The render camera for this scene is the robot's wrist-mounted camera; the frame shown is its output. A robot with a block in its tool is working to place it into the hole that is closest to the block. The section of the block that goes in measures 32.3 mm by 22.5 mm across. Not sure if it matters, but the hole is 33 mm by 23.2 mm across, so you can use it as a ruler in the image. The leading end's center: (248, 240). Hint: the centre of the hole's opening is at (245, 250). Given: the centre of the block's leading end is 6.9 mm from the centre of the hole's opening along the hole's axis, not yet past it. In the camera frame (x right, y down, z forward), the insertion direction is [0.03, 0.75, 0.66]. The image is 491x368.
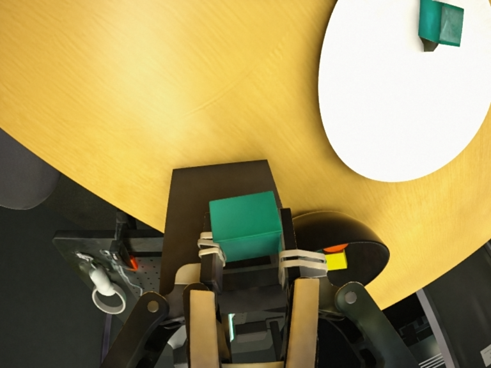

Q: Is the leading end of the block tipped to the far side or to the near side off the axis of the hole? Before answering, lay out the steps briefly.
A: Leading end at (248, 240)
30 mm back along its center line: (244, 219)
If it were straight, that would be at (247, 206)
The difference has a component of 11.6 px to the near side
At about 1.51 px/mm, that's 11.6 / 1.51 = 7.7 mm
Its tail end leans asin(7.7 / 30) = 15° that way, so its leading end points to the far side
=> far side

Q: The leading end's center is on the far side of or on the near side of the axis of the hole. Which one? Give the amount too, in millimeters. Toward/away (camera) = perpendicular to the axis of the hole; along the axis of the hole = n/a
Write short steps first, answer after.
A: Leading end at (248, 240), hole at (245, 250)
Gap along the axis ≈ 6.9 mm
Pushed straight in, it lands at (248, 247)
Its miss has a component of 3.2 px to the far side
Scale that way ≈ 1.36 px/mm
Offset = 3.2 / 1.36 = 2.4 mm
=> 2.4 mm to the far side

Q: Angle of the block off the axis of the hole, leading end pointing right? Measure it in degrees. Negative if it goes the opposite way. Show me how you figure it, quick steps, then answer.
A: Leading end at (248, 240)
30 mm back along its center line: (244, 219)
If it were straight, that would be at (247, 206)
The difference has a component of 3.6 px left
At about 2.03 px/mm, that's 3.6 / 2.03 = 1.8 mm
Its tail end leans asin(1.8 / 30) = 3° that way, so its leading end points right
=> 3

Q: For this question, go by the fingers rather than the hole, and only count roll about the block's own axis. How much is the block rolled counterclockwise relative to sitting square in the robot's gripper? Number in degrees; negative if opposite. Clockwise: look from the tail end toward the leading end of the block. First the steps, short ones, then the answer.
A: Across its leading end, its midline runs from (221, 245) to (275, 236)
Square in the fingers, that would run from (221, 242) to (275, 238)
So it's rolled about 6° counterclockwise
=> 6

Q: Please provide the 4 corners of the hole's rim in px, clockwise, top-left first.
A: (217, 238), (268, 232), (276, 263), (219, 270)

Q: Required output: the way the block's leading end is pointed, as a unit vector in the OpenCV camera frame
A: [0.08, 0.55, 0.83]

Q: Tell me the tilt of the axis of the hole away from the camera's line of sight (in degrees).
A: 33
